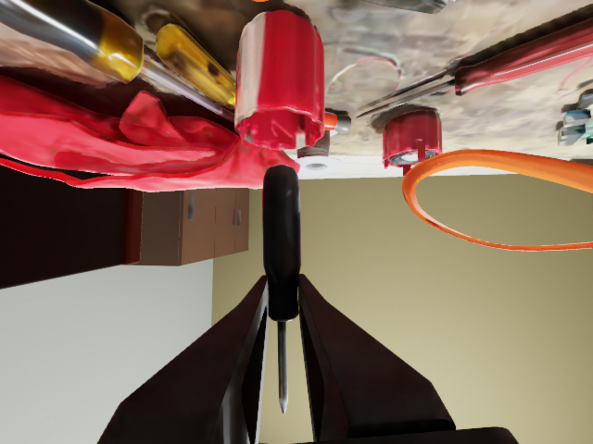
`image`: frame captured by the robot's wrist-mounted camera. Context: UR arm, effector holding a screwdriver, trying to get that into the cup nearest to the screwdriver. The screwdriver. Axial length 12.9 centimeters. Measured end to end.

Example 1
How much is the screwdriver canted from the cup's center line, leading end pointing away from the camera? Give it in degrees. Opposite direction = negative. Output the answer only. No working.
+1
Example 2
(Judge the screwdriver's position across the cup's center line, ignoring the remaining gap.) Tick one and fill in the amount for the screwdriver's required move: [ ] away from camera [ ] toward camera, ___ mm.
Away from camera, 2 mm
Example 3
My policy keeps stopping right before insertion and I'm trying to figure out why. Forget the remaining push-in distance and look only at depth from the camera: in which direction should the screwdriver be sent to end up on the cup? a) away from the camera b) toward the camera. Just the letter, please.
a
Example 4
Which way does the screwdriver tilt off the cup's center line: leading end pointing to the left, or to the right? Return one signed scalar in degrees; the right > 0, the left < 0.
-2
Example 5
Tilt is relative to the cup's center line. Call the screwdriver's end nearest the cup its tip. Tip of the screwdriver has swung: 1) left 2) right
1
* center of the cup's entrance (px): [280, 133]
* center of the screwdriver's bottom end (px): [280, 166]
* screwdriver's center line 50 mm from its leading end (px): [282, 257]
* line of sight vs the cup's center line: 64 degrees
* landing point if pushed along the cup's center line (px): [281, 131]
